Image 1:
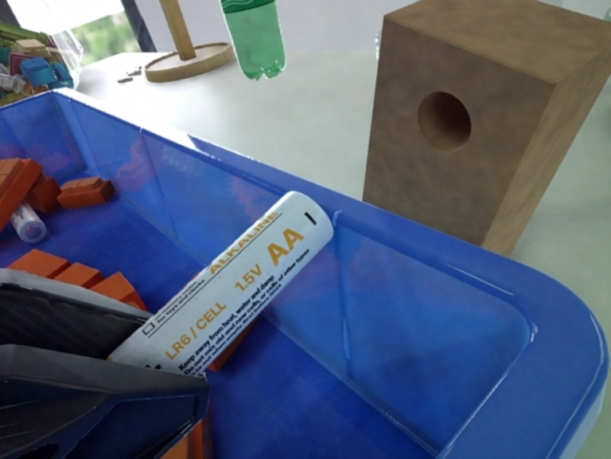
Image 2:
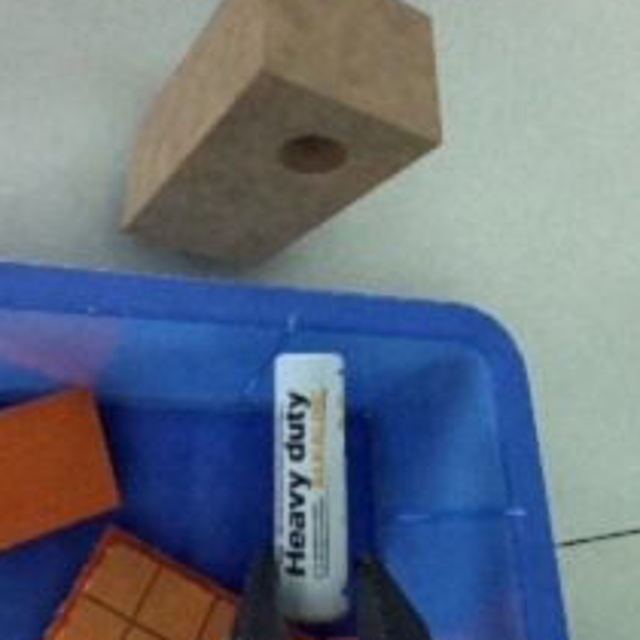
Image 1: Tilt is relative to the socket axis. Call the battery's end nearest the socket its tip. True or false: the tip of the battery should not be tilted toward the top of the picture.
True
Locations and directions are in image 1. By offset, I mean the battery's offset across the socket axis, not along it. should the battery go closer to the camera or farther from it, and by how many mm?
closer to the camera, 0.9 mm
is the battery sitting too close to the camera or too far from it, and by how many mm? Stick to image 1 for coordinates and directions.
too far from the camera, 0.9 mm
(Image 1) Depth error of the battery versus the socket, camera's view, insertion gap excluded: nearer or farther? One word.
farther
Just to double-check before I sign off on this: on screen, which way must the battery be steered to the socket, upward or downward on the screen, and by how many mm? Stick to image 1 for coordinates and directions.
Upward, 1.9 mm
